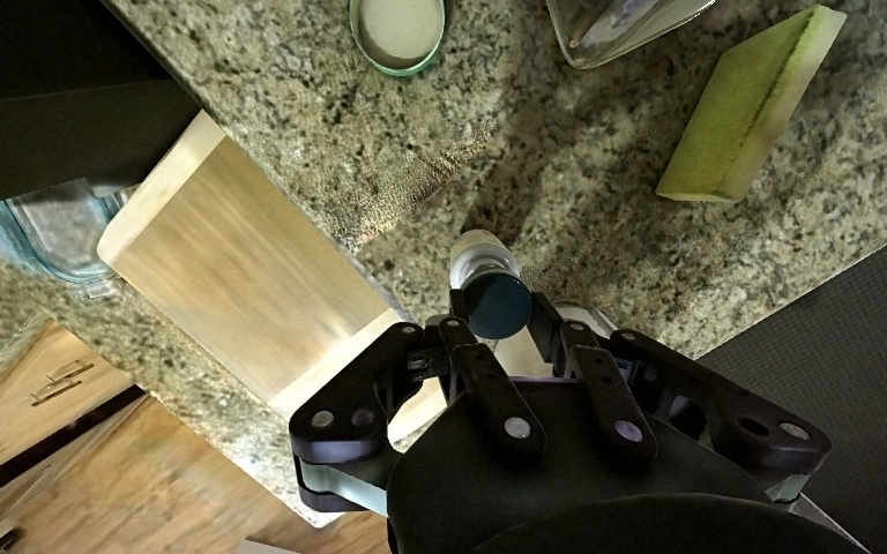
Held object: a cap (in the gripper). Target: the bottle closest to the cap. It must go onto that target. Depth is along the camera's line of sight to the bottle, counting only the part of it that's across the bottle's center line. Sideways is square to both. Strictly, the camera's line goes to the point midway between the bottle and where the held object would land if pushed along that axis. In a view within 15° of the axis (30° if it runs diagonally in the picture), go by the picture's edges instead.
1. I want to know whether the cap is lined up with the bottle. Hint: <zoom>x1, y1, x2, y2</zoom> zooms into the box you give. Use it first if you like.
<zoom>430, 250, 550, 370</zoom>
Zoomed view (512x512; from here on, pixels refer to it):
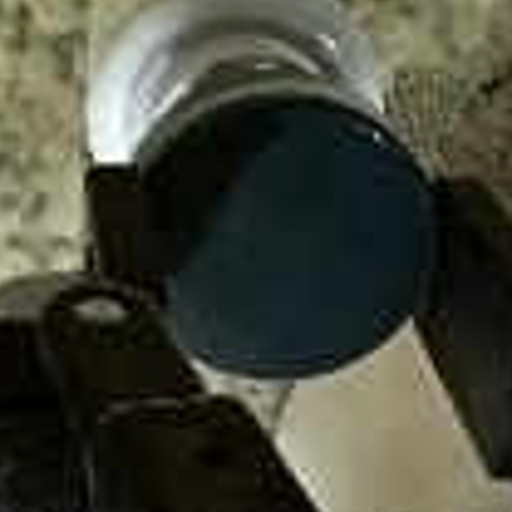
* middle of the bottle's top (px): (249, 156)
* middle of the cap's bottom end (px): (267, 207)
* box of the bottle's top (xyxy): [145, 54, 354, 253]
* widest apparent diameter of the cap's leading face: 299 px
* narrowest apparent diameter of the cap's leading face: 267 px
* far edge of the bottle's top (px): (281, 248)
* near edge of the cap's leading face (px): (221, 75)
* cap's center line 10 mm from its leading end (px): (277, 239)
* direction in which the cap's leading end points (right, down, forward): [0.02, -0.34, 0.94]
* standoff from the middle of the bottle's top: 22 mm
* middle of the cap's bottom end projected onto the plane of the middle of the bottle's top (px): (249, 157)
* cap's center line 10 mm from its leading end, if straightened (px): (276, 234)
